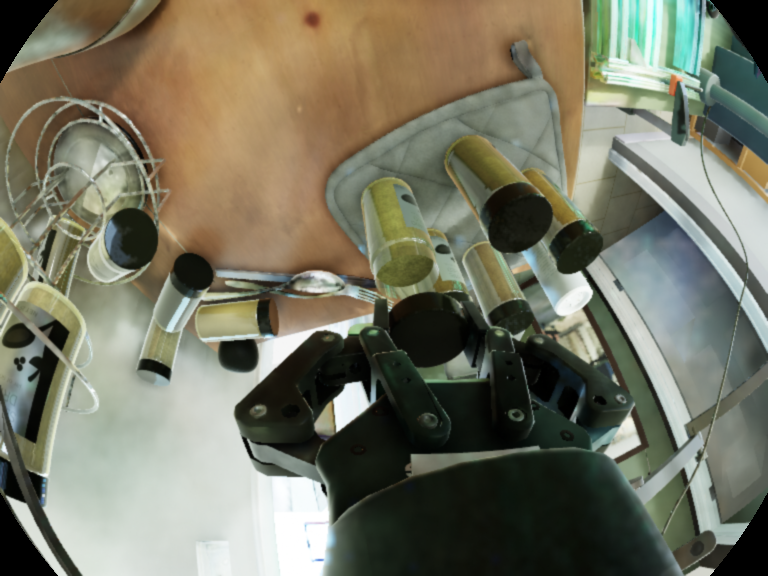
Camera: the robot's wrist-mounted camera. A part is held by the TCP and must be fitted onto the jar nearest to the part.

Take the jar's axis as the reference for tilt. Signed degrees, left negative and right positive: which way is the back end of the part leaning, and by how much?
-2°
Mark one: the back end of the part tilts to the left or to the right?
left
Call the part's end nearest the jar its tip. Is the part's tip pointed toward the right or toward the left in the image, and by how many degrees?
Toward the right, 2°
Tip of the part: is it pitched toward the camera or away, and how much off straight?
Away, 15°
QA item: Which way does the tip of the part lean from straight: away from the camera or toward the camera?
The tip leans 15° away from the camera.
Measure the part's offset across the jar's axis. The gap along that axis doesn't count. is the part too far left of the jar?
no
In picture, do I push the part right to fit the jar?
No
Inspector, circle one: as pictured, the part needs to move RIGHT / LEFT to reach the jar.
Left
